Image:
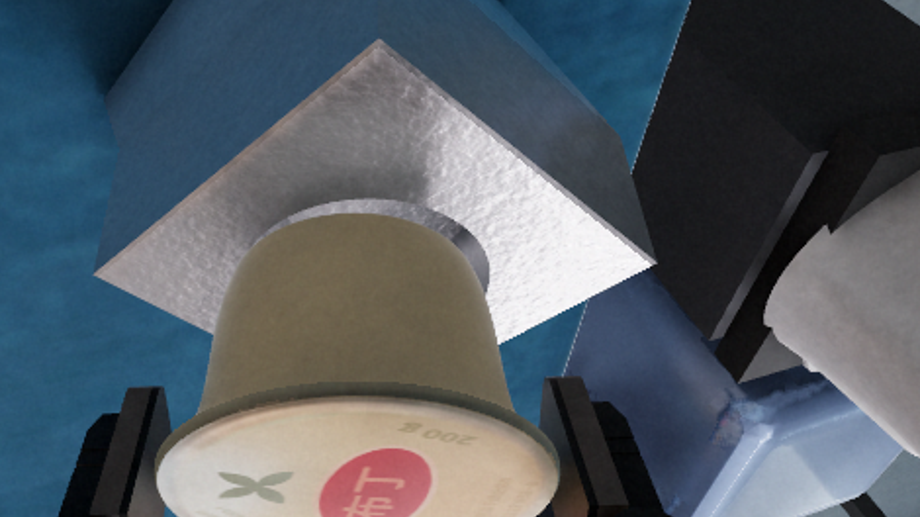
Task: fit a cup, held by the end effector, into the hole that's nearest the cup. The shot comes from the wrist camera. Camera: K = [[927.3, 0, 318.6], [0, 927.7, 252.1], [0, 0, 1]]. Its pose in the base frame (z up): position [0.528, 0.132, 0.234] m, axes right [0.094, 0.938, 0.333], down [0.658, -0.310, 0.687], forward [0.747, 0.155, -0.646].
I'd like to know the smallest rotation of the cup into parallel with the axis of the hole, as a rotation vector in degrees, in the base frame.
[0, -2, -1]
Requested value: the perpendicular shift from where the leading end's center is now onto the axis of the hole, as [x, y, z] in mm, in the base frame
[20.9, 2.1, 0.2]
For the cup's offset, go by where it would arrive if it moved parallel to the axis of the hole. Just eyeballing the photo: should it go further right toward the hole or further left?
It should go further right.
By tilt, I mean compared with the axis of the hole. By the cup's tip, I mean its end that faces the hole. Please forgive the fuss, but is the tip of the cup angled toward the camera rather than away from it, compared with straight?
Yes
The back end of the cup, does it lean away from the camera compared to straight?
Yes
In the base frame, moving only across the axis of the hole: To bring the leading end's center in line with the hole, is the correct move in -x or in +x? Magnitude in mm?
+x, 20.9 mm
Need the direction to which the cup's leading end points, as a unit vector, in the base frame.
[-0.06, 0.35, -0.93]
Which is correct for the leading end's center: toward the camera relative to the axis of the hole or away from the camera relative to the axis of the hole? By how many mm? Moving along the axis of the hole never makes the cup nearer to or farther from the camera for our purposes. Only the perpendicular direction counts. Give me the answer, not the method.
toward, 20.8 mm
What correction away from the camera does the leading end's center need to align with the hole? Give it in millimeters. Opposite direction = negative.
20.8
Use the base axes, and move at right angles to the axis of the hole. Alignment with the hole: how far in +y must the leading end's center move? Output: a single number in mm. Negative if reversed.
2.1
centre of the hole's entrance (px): [365, 283]
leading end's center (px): [353, 284]
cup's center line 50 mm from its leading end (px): [355, 493]
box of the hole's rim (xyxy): [241, 198, 489, 352]
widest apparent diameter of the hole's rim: 249 px
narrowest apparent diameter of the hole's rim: 153 px
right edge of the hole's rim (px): [490, 280]
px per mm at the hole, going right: 3.9
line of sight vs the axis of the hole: 52 degrees
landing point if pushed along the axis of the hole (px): [352, 230]
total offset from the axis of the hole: 21.0 mm
